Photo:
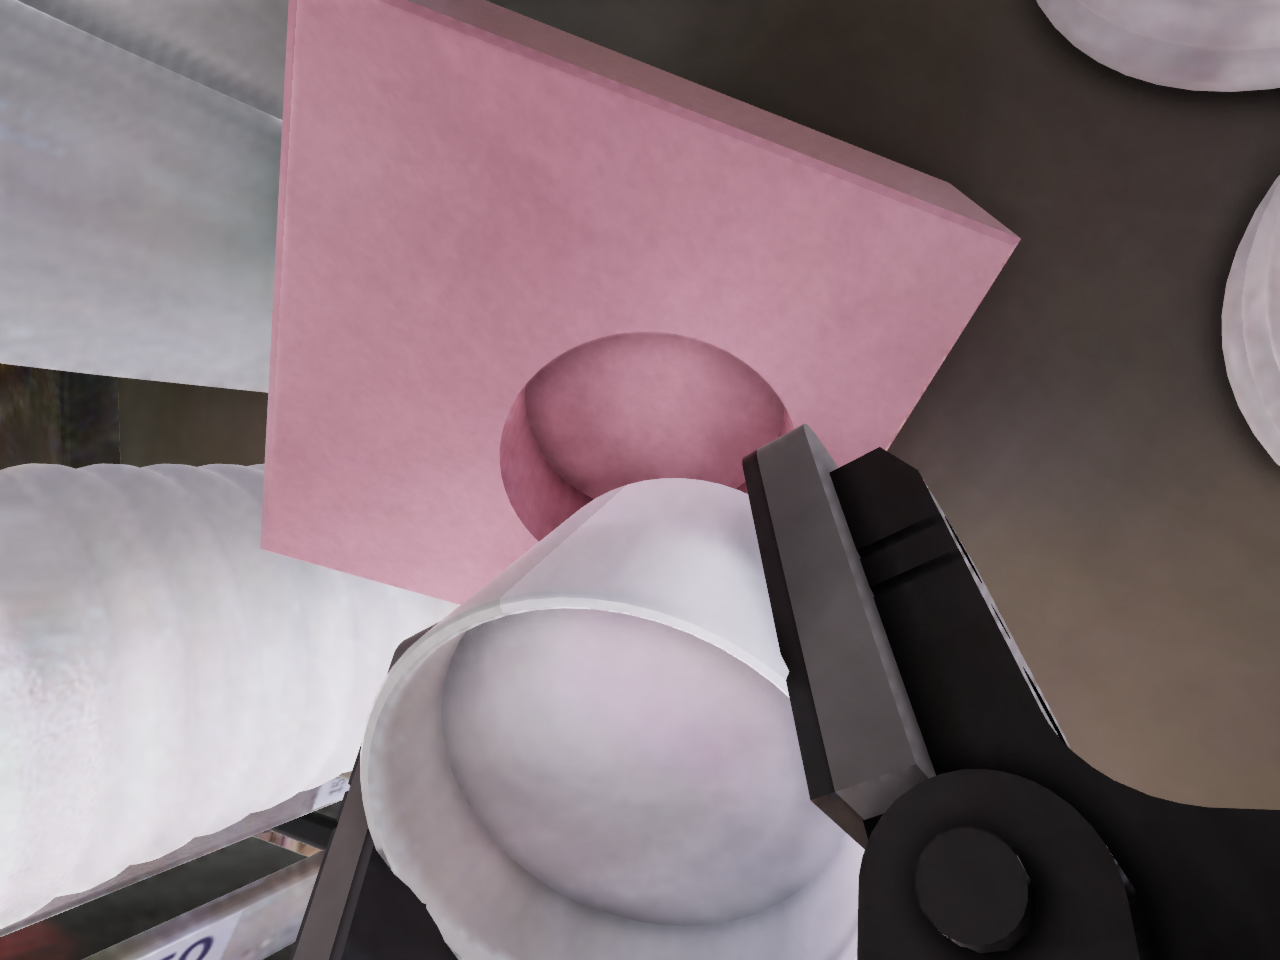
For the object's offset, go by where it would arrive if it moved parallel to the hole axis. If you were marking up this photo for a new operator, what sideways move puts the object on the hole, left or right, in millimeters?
Left, 6 mm
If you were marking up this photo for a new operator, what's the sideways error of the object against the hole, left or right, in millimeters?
Right, 6 mm
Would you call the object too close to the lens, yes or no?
No
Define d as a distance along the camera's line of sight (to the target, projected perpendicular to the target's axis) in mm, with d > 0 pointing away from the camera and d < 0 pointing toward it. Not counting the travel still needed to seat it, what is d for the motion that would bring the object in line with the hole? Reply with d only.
-2
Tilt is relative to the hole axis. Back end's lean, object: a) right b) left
b
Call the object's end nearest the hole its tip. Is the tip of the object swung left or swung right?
It's swung right.
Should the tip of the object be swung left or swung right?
It should be swung left.
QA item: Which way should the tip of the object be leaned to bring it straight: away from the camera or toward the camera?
The tip should be leaned 16° toward the camera.
